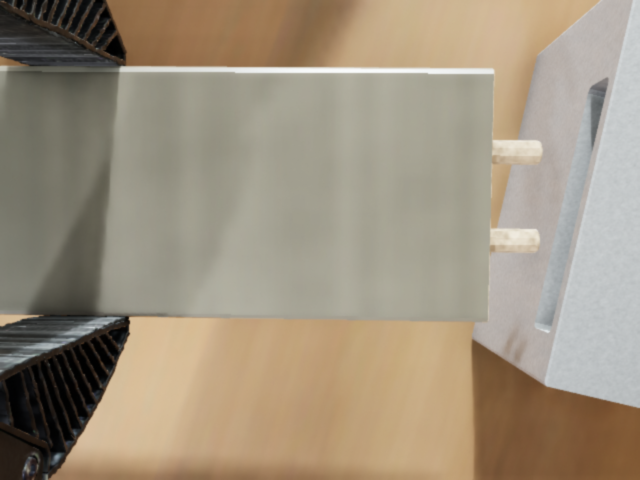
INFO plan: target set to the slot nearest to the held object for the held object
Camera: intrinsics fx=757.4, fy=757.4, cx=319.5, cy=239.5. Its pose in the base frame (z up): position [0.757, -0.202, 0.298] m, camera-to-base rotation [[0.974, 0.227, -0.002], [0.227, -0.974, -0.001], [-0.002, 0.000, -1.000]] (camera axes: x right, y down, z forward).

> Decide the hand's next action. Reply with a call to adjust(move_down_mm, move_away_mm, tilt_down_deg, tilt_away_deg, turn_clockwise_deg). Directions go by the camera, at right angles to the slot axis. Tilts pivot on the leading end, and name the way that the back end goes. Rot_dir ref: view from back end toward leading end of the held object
adjust(0.4, 3.2, -13, 0, -4)
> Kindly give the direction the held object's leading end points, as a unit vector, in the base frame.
[0.98, 0.21, 0.03]
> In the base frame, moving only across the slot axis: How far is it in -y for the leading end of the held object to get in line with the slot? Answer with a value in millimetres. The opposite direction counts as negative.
0.0
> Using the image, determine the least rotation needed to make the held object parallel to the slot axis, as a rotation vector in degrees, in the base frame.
[0, 2, -12]
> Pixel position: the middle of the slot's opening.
[570, 205]
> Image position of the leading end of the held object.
[539, 197]
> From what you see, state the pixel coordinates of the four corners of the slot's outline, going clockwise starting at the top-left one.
[589, 87], [610, 75], [550, 333], [533, 326]
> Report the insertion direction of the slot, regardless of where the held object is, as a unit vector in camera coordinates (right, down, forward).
[0.97, 0.23, 0.00]
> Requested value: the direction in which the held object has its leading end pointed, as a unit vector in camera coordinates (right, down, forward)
[1.00, 0.01, -0.03]
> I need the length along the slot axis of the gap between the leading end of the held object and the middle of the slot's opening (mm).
9.1
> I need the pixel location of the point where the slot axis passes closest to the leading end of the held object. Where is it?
[535, 197]
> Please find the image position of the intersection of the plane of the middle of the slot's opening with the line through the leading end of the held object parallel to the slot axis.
[574, 205]
